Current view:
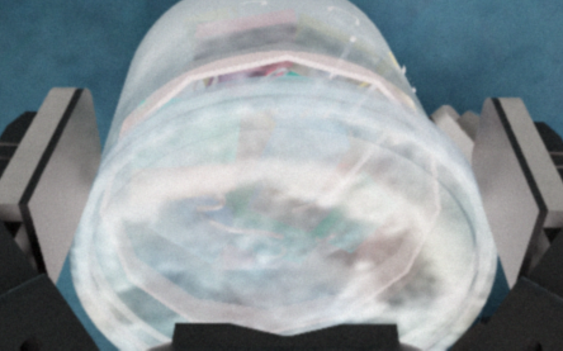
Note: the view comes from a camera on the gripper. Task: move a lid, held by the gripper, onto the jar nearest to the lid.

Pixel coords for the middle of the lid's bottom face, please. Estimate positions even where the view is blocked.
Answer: [287, 244]
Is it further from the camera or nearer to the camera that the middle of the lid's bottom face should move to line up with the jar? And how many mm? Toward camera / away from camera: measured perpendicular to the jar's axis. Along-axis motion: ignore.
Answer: further, 0.5 mm
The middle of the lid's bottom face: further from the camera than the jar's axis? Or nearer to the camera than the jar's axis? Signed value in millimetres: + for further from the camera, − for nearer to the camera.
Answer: -0.5
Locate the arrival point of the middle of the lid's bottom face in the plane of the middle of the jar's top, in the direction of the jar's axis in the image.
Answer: [282, 209]
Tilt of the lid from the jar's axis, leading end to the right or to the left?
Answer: right
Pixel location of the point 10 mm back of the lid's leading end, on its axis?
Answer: [286, 274]
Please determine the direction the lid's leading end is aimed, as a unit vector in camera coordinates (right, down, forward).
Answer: [-0.03, -0.56, 0.83]
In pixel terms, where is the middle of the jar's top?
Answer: [276, 211]
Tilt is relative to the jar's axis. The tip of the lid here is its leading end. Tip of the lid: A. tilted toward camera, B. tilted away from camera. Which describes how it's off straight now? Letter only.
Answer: A
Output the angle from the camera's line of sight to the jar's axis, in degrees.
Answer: 38 degrees
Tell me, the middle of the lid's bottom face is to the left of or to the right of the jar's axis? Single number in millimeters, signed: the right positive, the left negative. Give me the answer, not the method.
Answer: 1.8
